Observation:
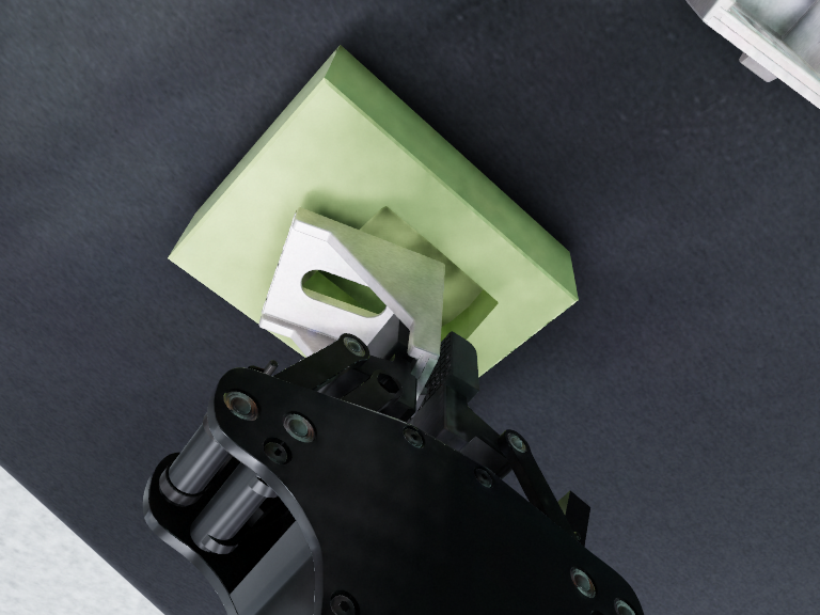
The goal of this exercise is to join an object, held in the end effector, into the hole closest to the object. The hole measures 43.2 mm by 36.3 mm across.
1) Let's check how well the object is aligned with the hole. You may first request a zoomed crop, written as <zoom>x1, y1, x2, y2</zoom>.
<zoom>130, 0, 600, 470</zoom>
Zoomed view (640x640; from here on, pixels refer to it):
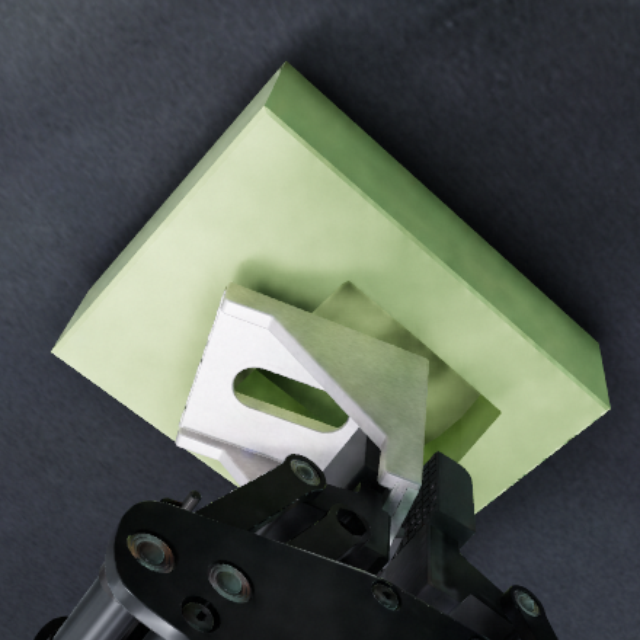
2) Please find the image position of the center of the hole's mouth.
[368, 407]
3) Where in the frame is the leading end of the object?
[305, 386]
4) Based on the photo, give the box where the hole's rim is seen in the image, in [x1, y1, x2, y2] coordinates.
[226, 278, 512, 519]
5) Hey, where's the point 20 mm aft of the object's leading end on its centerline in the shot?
[291, 447]
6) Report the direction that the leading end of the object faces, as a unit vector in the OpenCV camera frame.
[0.07, -0.56, 0.83]
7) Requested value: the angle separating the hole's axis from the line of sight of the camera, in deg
33.7°
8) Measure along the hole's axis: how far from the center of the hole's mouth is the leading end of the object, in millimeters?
2.2 mm
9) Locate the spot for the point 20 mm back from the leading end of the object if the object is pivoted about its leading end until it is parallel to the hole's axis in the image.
[291, 447]
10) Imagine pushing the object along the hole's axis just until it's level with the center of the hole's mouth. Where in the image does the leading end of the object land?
[307, 380]
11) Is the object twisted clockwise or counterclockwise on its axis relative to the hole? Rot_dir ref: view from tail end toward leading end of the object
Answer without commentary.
Counterclockwise
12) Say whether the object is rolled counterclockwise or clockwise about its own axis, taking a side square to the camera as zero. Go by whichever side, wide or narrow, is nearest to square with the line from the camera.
Clockwise
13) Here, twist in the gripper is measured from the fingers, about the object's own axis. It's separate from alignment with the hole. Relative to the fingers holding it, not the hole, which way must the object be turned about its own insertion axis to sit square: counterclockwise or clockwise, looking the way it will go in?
Clockwise
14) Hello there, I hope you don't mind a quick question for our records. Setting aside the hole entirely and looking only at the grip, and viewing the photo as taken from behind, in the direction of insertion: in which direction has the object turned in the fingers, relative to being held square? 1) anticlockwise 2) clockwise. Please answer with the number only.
1
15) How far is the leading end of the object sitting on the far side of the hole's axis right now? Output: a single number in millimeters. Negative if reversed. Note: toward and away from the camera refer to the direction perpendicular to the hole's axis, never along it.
-3.5
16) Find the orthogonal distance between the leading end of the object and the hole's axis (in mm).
13.2 mm
